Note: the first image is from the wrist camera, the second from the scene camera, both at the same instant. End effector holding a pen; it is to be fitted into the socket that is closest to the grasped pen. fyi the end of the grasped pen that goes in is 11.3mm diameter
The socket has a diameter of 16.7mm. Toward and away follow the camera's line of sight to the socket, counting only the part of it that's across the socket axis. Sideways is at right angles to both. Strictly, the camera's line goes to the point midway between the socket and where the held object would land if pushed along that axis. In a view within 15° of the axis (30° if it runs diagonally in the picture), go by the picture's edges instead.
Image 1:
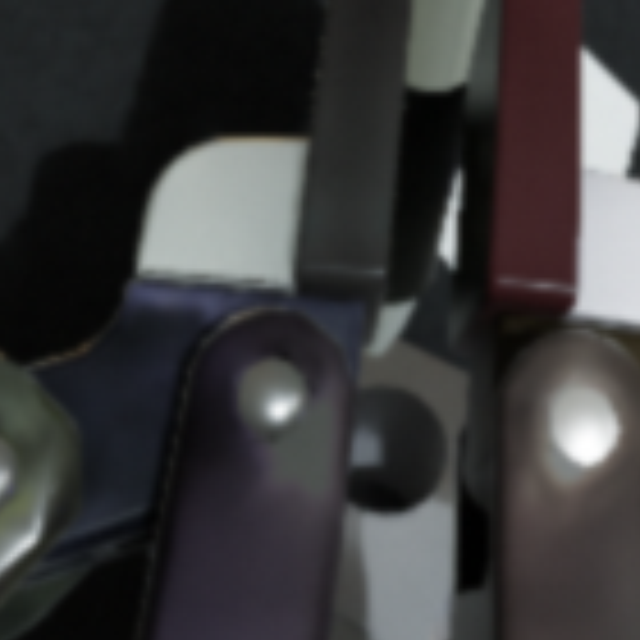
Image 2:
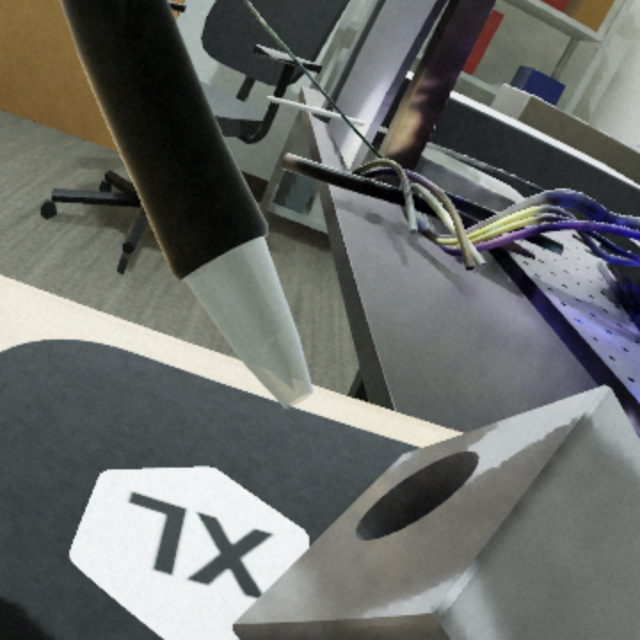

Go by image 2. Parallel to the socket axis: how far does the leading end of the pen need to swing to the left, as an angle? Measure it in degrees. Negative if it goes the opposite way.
-4
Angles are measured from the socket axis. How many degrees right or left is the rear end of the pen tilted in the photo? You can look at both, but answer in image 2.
4° right.
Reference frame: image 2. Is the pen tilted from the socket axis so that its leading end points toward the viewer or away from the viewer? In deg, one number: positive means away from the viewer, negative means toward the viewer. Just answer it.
3
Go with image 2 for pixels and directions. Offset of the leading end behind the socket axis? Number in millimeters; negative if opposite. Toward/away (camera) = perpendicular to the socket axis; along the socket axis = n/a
-1.1
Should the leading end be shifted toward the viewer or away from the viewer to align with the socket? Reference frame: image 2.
away
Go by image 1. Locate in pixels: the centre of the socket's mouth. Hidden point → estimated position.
x=384, y=447
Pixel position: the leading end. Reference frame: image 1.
x=374, y=340
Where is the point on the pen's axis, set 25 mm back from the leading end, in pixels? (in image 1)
x=396, y=225
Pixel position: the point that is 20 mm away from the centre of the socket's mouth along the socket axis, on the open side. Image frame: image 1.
x=404, y=353
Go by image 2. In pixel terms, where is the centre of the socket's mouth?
x=416, y=494
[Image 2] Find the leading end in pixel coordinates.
x=299, y=400
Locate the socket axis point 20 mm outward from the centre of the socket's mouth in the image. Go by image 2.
x=318, y=344
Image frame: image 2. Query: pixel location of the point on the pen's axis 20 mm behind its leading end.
x=212, y=233
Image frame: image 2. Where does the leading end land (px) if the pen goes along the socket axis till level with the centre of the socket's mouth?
x=381, y=521
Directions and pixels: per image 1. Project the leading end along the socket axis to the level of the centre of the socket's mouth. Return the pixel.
x=360, y=416
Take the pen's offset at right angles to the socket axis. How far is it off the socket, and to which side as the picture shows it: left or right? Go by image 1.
3.9 mm to the left
